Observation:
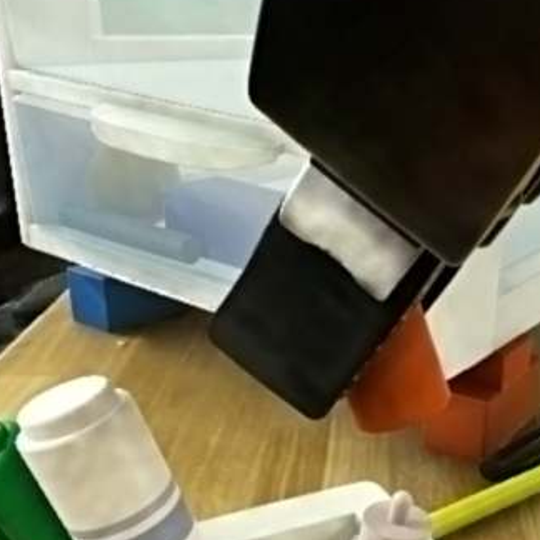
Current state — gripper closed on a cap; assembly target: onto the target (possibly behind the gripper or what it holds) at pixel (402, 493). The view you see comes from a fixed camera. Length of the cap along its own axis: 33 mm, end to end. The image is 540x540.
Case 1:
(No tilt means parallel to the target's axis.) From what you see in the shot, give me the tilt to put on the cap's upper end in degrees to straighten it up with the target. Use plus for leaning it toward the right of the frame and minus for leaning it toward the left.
20°

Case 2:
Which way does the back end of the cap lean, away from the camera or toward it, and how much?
Away from the camera, 6 degrees.

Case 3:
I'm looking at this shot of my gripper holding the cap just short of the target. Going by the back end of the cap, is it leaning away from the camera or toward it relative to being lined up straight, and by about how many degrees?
Away from the camera, 6°
